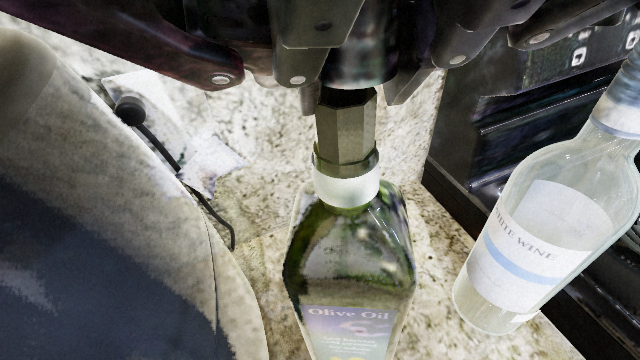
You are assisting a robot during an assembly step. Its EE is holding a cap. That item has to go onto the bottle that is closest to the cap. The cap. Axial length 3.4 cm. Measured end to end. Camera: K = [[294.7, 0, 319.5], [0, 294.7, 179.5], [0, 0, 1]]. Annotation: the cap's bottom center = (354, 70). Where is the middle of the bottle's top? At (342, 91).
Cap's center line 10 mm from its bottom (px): (353, 41)
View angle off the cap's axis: 68°
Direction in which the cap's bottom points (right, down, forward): [0.09, 0.74, 0.67]
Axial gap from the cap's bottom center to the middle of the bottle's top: 7.2 mm
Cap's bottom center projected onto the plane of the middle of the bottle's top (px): (354, 88)
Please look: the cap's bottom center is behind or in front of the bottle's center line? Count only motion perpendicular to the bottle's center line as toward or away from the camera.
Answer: Behind
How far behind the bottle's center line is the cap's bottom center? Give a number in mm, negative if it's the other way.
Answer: +1.8
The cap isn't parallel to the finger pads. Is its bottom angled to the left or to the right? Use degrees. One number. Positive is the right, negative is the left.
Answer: 0
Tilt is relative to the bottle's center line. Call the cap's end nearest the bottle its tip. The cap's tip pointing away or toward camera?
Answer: toward
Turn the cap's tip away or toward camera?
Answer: away
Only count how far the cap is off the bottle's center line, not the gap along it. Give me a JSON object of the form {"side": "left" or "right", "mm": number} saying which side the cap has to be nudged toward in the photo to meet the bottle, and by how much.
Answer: {"side": "left", "mm": 4.3}
